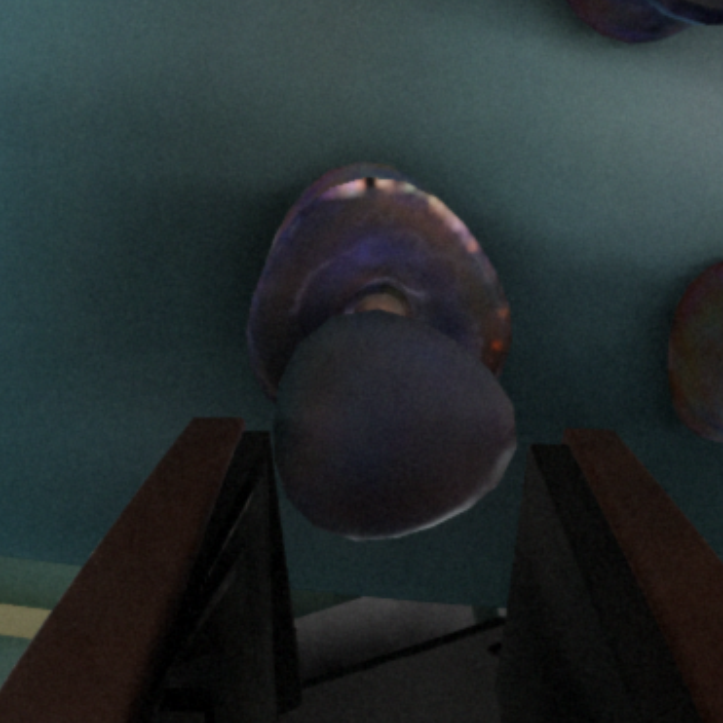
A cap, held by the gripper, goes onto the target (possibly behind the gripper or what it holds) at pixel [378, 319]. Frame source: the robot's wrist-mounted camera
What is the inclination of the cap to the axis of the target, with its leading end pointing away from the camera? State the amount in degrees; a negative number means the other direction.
2

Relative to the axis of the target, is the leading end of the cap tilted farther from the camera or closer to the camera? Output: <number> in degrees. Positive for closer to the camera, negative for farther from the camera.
-2

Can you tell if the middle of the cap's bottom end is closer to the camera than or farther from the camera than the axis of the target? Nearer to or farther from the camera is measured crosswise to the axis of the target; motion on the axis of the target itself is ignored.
Farther
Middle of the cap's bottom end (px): (388, 429)
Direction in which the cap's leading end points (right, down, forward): [-0.03, -0.46, 0.89]

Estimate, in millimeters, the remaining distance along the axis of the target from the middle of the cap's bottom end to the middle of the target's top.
Hard to tell when looking along the axis: probably 0 to 10 mm. A look from the side would help.
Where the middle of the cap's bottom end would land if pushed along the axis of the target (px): (384, 405)
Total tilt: 3°
